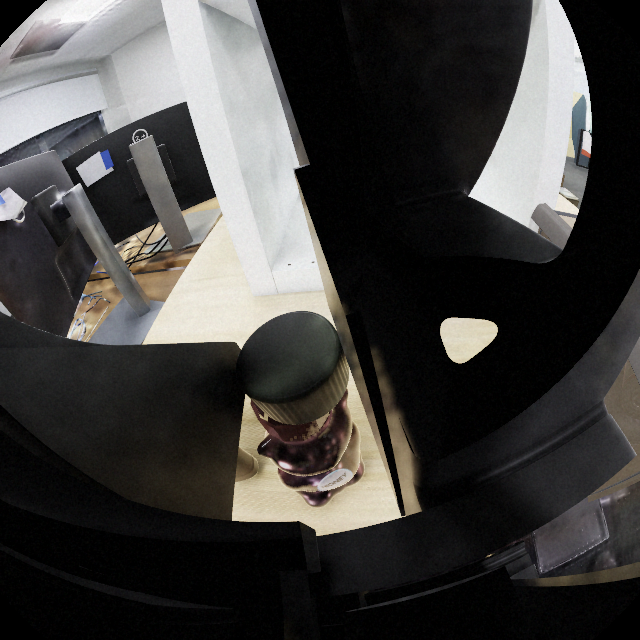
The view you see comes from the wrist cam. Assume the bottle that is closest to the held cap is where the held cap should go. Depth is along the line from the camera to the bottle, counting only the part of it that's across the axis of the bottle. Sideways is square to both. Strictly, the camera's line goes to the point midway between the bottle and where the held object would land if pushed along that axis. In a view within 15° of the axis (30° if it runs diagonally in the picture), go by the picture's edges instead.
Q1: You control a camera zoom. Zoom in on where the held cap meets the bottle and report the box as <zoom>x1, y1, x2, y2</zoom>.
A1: <zoom>220, 290, 410, 480</zoom>
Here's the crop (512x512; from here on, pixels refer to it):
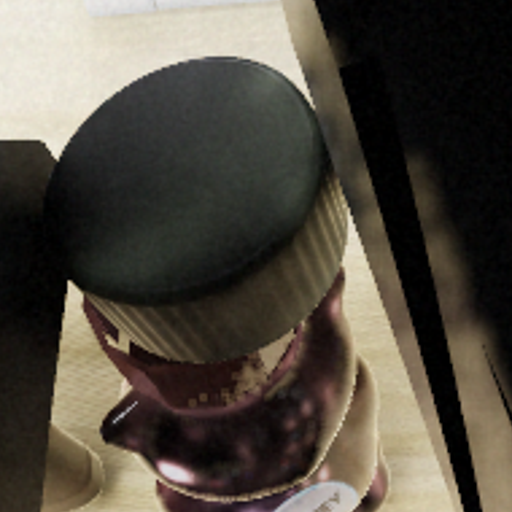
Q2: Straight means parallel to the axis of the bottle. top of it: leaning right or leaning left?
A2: left
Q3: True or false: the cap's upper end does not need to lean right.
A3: false
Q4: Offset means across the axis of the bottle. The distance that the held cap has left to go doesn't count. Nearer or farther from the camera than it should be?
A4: nearer
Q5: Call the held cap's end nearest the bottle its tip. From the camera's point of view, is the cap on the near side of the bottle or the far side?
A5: The near side.
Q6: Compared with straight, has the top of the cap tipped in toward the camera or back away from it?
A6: It has tipped 3 degrees in toward the camera.
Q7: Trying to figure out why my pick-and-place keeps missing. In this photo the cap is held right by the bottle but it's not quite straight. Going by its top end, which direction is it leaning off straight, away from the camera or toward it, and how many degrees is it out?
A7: Toward the camera, 3°
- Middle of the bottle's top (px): (180, 279)
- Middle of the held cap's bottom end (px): (217, 236)
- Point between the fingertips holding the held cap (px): (173, 127)
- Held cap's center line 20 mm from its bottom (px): (169, 164)
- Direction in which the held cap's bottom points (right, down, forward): [0.25, 0.60, 0.76]
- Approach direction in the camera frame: [0.15, 0.69, 0.71]
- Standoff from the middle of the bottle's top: 14.2 mm
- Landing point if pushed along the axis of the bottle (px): (235, 284)
